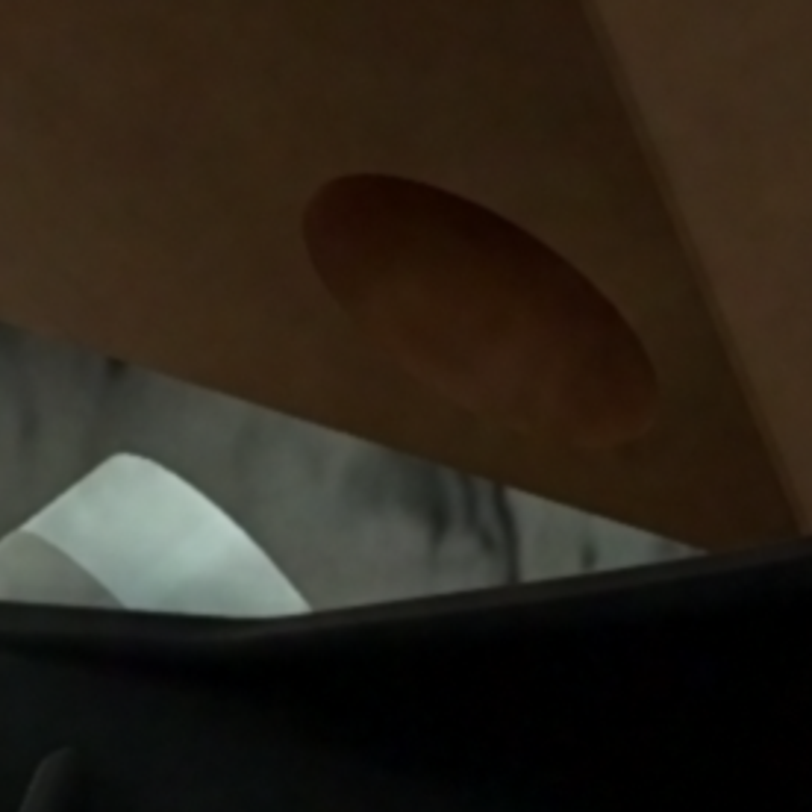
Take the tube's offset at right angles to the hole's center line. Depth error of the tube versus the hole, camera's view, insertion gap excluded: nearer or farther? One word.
nearer
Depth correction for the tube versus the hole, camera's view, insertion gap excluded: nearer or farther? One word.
farther
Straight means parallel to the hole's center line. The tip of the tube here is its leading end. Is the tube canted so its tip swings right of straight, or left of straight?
Right
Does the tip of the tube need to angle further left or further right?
Further left
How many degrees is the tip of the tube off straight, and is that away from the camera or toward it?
2°, away from the camera
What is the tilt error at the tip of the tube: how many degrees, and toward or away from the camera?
2° away from the camera
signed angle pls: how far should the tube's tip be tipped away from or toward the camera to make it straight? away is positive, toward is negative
-2°
